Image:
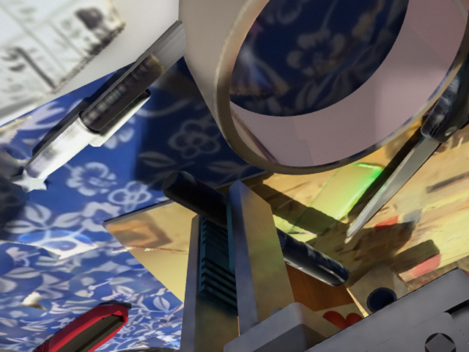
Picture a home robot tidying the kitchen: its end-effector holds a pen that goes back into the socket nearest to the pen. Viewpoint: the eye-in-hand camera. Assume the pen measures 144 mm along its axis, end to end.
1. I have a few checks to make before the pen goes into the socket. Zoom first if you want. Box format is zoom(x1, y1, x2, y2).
zoom(290, 200, 440, 350)
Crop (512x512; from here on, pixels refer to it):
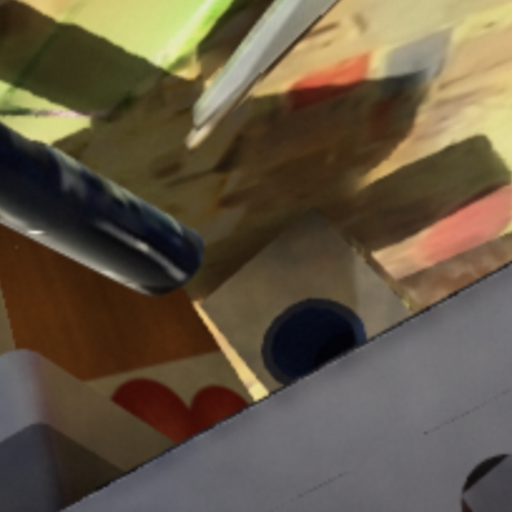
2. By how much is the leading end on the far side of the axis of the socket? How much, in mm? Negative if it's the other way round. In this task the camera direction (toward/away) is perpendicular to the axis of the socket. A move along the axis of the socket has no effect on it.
+2.6
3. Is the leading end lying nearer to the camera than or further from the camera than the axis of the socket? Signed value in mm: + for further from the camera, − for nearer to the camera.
+2.6
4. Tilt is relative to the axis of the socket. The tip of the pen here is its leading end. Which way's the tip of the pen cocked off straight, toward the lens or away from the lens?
Toward
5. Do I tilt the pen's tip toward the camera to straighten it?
No.
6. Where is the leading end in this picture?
(171, 263)
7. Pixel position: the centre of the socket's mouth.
(312, 344)
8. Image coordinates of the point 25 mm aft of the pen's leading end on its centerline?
(102, 223)
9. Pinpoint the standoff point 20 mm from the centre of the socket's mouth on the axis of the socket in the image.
(284, 328)
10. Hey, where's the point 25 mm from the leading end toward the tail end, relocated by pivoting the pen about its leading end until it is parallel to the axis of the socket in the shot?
(116, 231)
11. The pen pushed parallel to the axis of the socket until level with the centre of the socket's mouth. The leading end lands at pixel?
(302, 338)
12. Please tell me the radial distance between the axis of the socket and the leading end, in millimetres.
2.6
